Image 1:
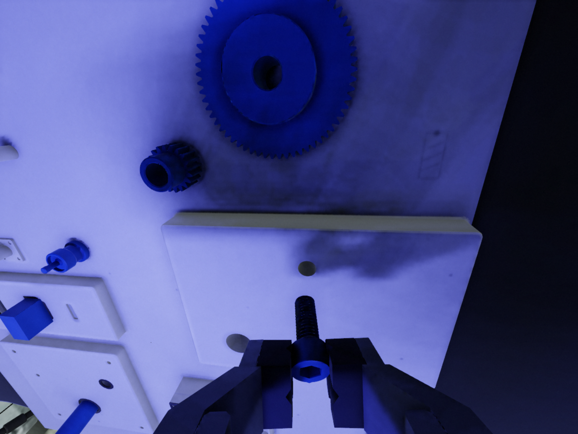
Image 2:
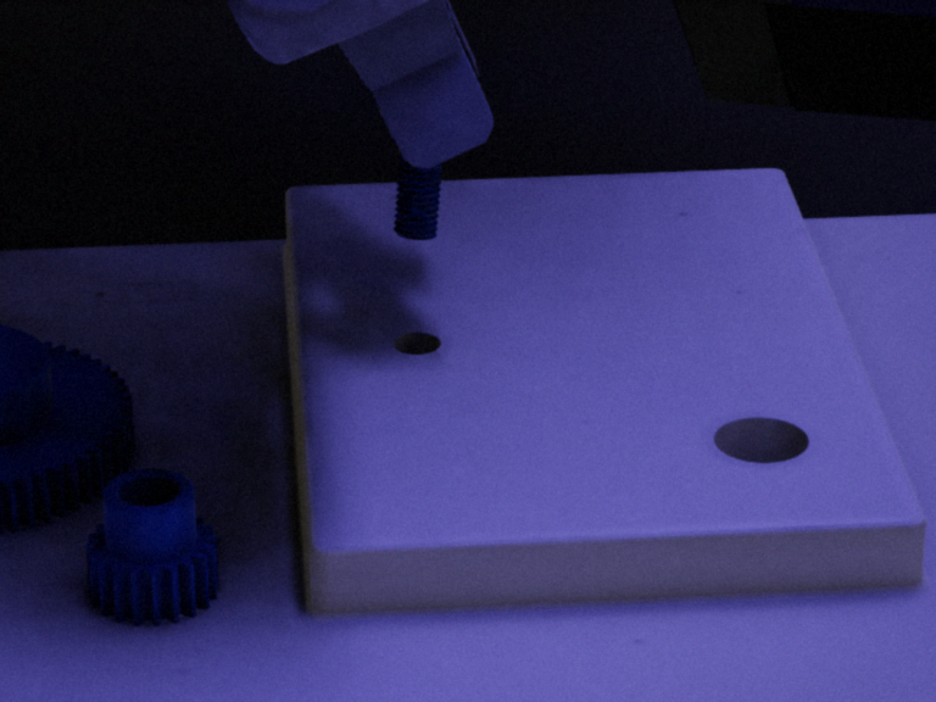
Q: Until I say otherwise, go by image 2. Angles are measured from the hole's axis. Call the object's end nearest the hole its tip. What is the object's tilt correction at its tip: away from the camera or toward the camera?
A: The tip needs 8° away from the camera.
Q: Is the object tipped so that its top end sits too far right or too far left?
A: right
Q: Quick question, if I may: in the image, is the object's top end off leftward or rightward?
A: It is off 5° rightward.
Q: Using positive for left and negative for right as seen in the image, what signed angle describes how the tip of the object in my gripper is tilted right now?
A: 5°
